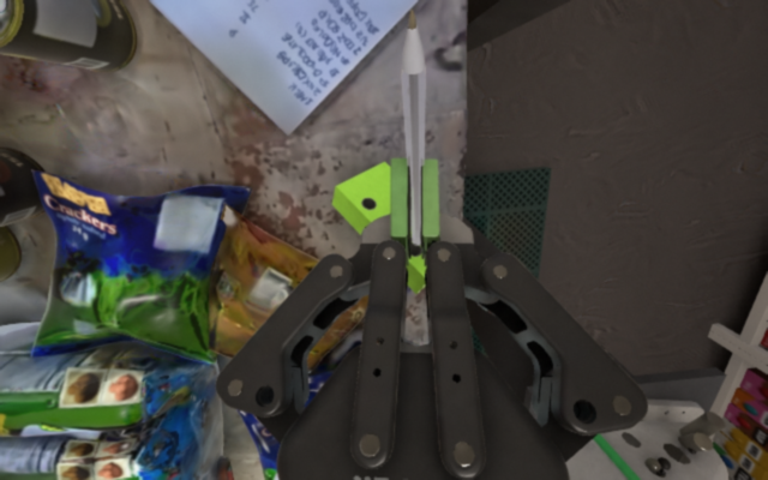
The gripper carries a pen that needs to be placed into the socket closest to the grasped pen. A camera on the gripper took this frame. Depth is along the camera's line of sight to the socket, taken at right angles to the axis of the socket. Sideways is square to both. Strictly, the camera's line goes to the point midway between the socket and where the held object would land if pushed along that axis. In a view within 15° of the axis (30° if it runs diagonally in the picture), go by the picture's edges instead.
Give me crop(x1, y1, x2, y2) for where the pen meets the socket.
crop(380, 180, 500, 300)
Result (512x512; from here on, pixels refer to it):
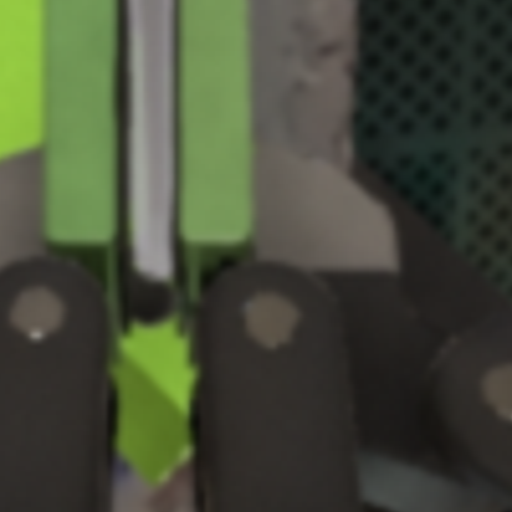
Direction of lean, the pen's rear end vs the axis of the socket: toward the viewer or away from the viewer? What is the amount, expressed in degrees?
19 degrees toward
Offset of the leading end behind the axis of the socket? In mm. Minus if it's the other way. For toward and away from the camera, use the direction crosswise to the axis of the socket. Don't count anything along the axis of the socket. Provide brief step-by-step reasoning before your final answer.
Leading end at [159, 260], socket at [144, 296]
Gap along the axis ≈ 1.3 mm
Pushed straight in, it lands at [156, 264]
Its miss has a component of 33.9 px away from the viewer
Scale that way ≈ 5.28 px/mm
Offset = 33.9 / 5.28 = 6.4 mm
Answer: 6.4
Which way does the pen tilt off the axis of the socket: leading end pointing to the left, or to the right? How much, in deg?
12 degrees right
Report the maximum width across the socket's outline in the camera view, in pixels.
59
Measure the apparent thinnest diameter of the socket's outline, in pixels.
46
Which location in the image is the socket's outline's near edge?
[131, 317]
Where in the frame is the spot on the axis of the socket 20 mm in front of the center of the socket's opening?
[191, 222]
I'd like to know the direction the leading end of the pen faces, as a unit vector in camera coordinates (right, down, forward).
[0.11, 0.40, 0.91]
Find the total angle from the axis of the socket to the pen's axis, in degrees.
23
